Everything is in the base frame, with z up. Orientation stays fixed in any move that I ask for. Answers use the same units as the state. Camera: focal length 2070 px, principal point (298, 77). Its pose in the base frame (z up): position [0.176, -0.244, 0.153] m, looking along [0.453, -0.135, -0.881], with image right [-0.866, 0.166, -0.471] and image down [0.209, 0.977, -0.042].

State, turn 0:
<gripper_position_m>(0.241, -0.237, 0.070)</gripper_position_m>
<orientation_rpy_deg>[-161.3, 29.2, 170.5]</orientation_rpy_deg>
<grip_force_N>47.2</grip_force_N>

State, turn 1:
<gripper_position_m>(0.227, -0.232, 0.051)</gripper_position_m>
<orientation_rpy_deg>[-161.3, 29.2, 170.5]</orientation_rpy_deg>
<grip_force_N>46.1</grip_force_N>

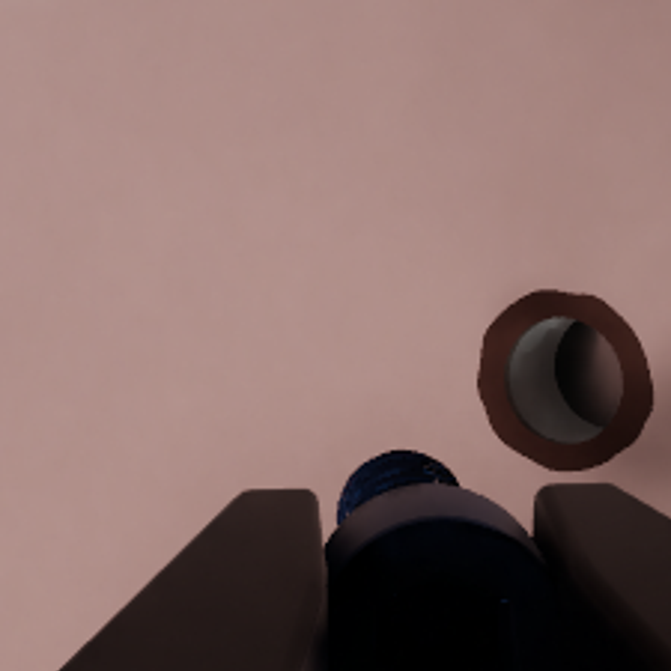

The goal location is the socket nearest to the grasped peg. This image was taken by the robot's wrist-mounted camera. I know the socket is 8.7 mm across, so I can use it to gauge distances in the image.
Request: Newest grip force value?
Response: 46.1 N
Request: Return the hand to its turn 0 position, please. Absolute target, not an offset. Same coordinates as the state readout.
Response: (0.241, -0.237, 0.070)
